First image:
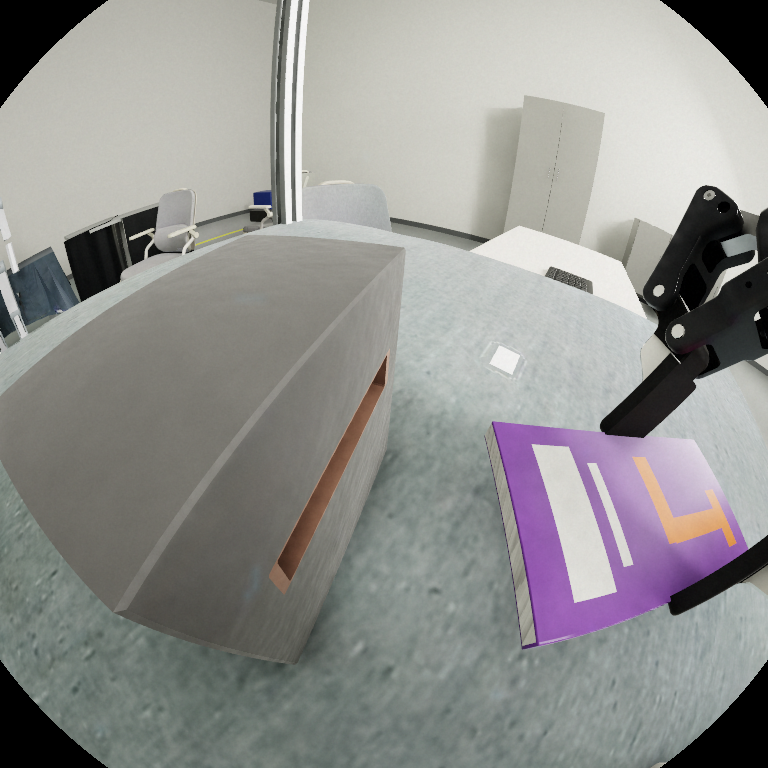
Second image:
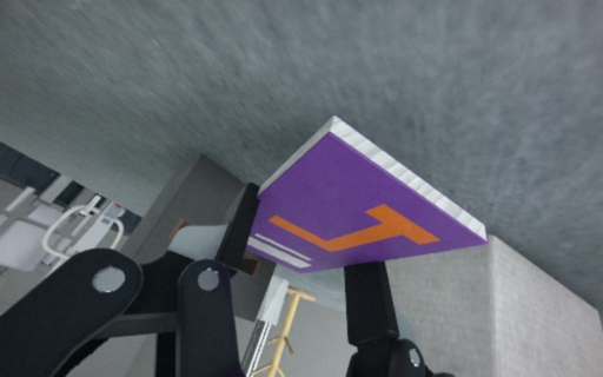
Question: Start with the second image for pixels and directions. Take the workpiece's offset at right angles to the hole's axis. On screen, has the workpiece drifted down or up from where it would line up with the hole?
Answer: Up
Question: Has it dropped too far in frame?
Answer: No
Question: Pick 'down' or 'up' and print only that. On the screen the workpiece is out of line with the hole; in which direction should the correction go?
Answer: down
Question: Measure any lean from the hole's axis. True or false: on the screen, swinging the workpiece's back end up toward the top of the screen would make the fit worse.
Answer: True
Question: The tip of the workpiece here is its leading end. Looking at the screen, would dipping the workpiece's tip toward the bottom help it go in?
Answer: No
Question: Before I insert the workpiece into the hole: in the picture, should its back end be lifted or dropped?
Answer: Dropped
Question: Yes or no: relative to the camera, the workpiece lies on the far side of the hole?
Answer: Yes
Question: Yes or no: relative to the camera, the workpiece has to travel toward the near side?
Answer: Yes
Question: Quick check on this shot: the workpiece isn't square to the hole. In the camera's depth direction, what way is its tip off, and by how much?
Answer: Away from the camera, 13°
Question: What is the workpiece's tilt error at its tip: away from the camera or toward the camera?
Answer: The tip is off by 13° away from the camera.
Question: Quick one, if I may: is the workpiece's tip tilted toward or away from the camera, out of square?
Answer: Away
